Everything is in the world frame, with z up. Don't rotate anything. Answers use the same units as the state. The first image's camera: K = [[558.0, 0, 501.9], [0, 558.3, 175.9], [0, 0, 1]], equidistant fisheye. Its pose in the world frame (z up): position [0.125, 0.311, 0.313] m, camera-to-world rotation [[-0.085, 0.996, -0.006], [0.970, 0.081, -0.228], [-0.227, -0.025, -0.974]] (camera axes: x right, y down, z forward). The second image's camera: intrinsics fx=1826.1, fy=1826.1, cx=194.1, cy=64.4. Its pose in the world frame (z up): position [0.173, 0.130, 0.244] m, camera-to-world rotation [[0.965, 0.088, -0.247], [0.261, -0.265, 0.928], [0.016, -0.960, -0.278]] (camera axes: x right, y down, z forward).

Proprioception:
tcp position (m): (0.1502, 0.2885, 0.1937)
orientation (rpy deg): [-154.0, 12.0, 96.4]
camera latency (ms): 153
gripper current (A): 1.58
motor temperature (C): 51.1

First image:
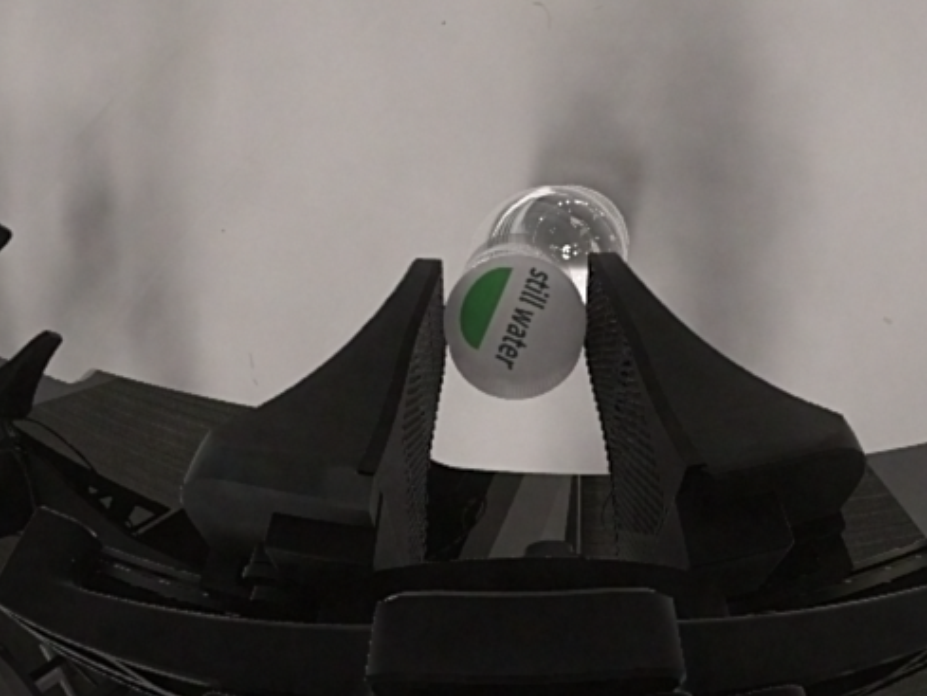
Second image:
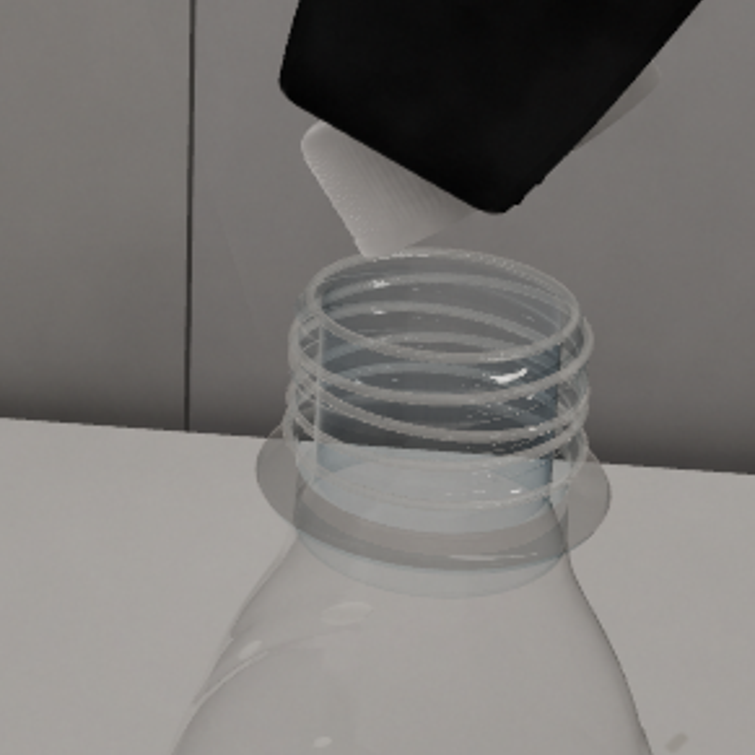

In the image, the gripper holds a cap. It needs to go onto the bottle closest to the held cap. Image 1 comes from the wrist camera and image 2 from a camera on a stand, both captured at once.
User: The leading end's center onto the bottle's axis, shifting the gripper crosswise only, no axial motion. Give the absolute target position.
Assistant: (0.1454, 0.2823, 0.1937)
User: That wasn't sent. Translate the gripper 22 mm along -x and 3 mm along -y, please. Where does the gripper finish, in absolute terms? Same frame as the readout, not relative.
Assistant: (0.1282, 0.2855, 0.1937)
